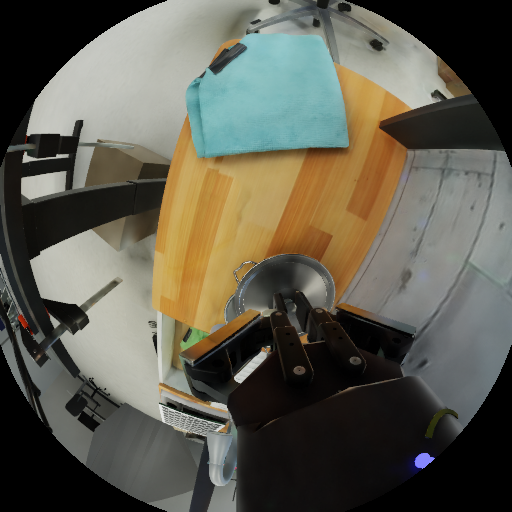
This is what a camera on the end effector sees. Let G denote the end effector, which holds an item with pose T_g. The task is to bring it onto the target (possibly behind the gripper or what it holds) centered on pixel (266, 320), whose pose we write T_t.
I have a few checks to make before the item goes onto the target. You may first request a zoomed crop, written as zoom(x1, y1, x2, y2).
zoom(130, 180, 390, 440)
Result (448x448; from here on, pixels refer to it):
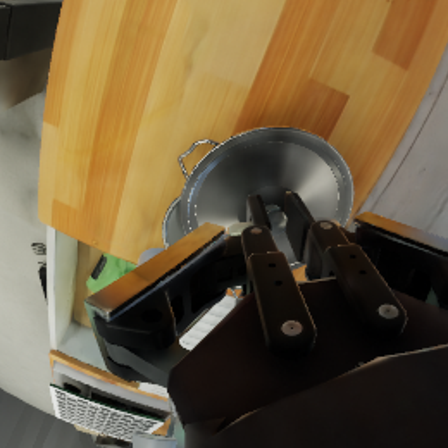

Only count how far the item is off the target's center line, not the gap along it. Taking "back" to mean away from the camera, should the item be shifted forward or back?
back

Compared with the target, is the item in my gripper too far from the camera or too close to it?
It's too close to the camera.

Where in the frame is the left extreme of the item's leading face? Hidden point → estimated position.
[180, 213]

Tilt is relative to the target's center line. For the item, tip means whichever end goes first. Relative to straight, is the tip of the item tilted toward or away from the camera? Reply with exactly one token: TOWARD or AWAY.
AWAY

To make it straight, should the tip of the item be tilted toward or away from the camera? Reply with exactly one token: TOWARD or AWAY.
TOWARD

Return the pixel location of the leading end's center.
[269, 209]

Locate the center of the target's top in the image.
[234, 242]

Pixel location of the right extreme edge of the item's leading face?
[350, 203]

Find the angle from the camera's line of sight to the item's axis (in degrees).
35°

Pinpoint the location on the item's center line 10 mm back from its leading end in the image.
[272, 219]

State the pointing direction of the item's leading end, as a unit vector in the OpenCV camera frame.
[-0.02, -0.33, 0.94]

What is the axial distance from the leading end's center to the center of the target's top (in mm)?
12.6 mm

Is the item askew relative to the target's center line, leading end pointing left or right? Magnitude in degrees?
Left, 8°

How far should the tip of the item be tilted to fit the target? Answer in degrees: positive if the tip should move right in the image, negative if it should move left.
+8°

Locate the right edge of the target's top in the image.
[309, 243]

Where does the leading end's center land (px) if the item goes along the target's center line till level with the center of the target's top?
[268, 197]
